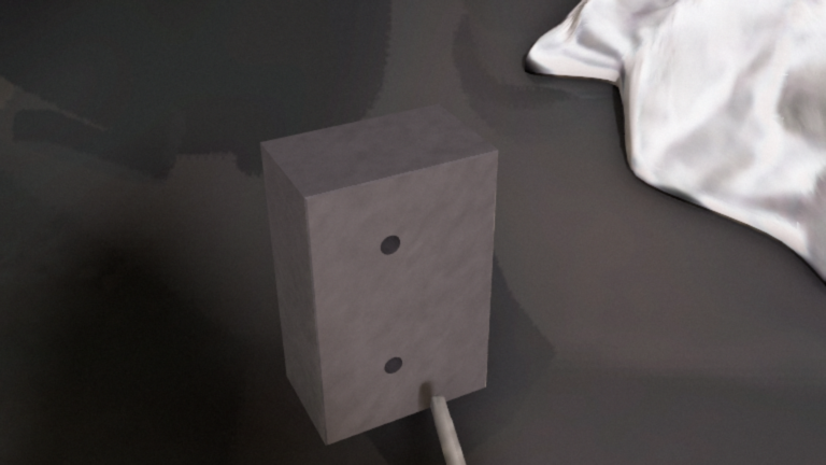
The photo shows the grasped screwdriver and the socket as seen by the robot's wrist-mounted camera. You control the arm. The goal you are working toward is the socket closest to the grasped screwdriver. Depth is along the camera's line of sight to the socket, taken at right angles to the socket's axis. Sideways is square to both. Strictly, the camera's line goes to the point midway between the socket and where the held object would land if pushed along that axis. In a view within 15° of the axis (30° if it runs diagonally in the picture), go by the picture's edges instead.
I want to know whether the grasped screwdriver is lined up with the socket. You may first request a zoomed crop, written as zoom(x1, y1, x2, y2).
zoom(330, 305, 490, 465)
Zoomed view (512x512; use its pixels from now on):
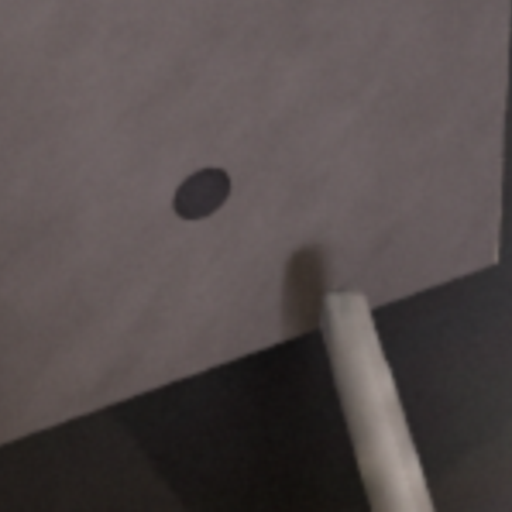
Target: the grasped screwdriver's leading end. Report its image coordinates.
(338, 298)
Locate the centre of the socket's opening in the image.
(202, 194)
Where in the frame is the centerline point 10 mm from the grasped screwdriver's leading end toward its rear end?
(364, 381)
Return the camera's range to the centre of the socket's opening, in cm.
24.5 cm
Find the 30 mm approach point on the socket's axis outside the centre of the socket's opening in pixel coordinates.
(363, 414)
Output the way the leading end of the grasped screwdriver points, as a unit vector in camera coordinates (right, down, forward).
[-0.18, -0.51, 0.84]
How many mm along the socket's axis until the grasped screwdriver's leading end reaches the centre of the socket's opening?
18 mm
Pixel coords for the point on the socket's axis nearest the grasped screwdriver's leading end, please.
(296, 322)
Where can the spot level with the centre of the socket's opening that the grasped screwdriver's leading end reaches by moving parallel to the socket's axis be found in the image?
(242, 171)
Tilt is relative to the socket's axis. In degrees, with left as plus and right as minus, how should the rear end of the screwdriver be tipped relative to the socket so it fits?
-14°
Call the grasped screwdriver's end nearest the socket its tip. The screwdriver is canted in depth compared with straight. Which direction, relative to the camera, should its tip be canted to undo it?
Toward the camera
